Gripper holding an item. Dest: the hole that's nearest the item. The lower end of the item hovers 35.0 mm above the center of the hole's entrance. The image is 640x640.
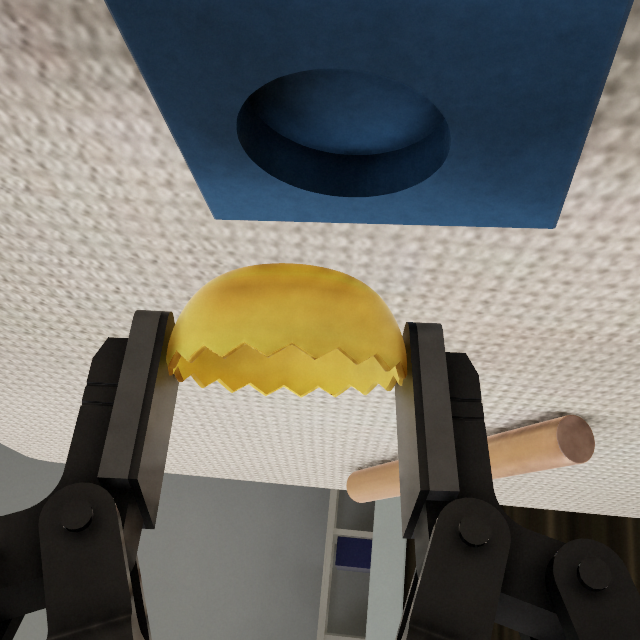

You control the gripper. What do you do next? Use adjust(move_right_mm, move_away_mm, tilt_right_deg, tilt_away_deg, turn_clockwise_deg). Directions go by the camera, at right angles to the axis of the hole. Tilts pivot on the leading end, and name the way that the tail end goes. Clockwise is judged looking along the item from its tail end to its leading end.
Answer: adjust(7.6, -0.4, -4, -7, 0)
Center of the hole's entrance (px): [342, 141]
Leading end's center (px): [291, 280]
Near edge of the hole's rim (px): [353, 69]
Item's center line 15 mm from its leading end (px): [288, 351]
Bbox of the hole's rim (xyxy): [236, 68, 450, 197]
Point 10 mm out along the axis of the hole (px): [338, 179]
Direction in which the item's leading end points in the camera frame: [0.03, -0.97, 0.24]
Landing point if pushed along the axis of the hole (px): [308, 138]
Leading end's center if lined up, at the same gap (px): [327, 283]
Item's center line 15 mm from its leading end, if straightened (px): [282, 348]
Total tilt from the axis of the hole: 8°
